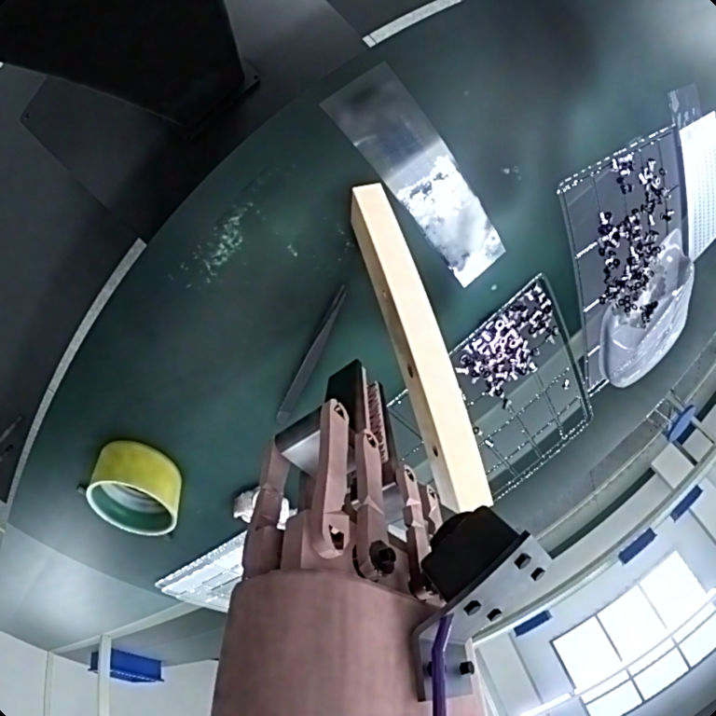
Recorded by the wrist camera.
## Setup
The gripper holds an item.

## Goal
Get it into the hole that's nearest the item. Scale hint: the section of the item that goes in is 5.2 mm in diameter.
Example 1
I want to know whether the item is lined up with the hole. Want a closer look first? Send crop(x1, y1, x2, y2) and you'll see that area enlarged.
crop(330, 320, 430, 420)
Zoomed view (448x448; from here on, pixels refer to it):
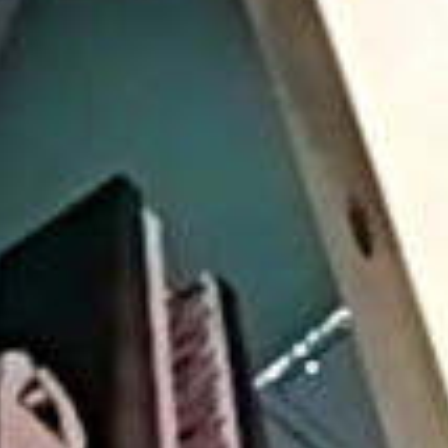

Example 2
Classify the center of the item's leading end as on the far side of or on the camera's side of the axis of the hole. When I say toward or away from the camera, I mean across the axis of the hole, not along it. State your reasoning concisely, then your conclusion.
Leading end at (163, 283), hole at (358, 223)
Gap along the axis ≈ 23.7 mm
Pushed straight in, it lands at (347, 230)
Its miss has a component of 13.2 px away from the camera
Scale that way ≈ 1.94 px/mm
Offset = 13.2 / 1.94 = 6.8 mm
Final answer: Far side

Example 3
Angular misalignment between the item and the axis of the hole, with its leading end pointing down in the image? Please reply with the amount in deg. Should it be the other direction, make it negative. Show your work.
Leading end at (163, 283)
10 mm back along its center line: (85, 310)
If it were straight, that would be at (84, 305)
The difference has a component of 5.4 px down in the image
At about 8.21 px/mm, that's 5.4 / 8.21 = 0.7 mm
Its rear end leans asin(0.7 / 10) = 4° that way, so its leading end points up in the image
Final answer: -4
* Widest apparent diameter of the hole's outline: 78 px
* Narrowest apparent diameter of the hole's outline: 19 px
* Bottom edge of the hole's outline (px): (369, 261)
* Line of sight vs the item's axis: 88 deg
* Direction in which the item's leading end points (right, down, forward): [0.94, -0.33, 0.03]
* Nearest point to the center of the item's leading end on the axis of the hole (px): (169, 278)
